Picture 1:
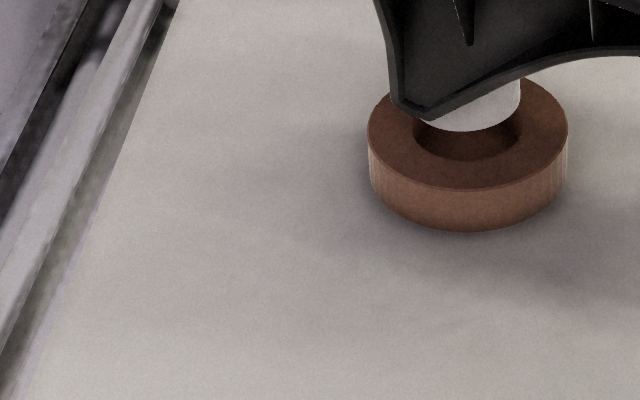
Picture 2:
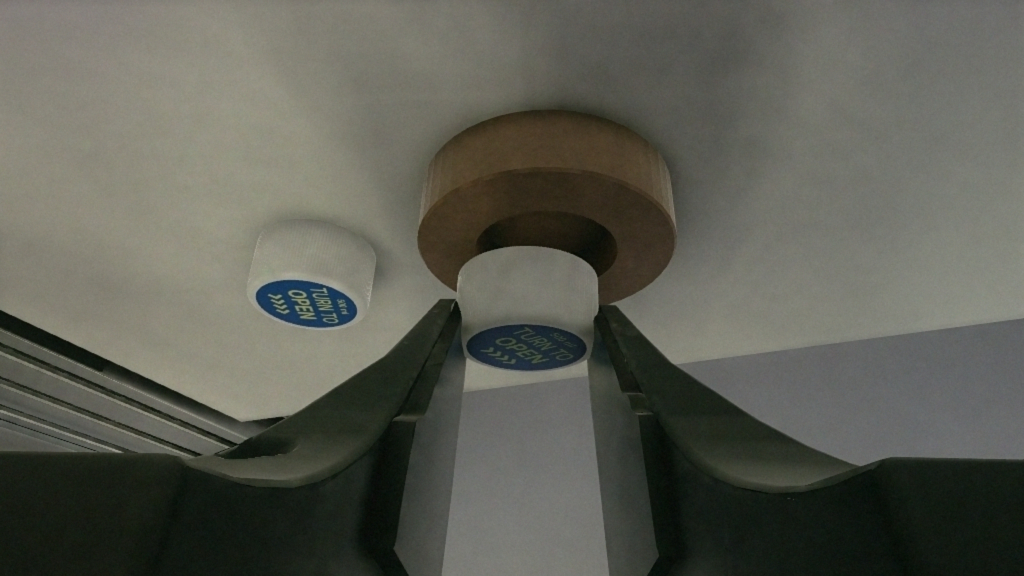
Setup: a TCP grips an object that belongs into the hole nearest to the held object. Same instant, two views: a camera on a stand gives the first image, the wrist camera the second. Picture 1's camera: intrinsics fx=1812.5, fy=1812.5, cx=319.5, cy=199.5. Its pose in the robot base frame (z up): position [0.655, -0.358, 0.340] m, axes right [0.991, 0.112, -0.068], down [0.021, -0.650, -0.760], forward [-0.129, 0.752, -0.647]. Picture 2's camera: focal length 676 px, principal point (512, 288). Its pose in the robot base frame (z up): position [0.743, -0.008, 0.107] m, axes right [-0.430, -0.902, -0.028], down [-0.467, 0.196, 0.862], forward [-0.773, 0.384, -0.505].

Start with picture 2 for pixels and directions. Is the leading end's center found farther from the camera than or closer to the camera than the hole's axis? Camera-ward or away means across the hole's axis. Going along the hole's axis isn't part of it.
farther

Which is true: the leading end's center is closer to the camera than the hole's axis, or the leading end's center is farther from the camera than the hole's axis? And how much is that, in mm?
2.2 mm farther

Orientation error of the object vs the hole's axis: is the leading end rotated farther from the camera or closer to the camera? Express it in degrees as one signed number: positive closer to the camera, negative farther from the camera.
+3

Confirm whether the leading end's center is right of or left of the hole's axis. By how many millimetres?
3.9 mm left

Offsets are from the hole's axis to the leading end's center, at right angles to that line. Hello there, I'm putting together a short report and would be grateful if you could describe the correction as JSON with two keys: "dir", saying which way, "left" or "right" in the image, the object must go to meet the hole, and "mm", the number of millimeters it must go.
{"dir": "right", "mm": 3.9}
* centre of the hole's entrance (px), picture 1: (466, 125)
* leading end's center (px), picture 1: (466, 99)
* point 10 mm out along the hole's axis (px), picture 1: (466, 97)
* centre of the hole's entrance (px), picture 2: (545, 253)
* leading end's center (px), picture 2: (527, 281)
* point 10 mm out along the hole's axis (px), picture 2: (545, 293)
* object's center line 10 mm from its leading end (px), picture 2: (526, 323)
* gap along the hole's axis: 5.8 mm
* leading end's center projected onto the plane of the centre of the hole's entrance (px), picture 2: (527, 258)
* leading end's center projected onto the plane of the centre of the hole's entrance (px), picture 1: (466, 115)
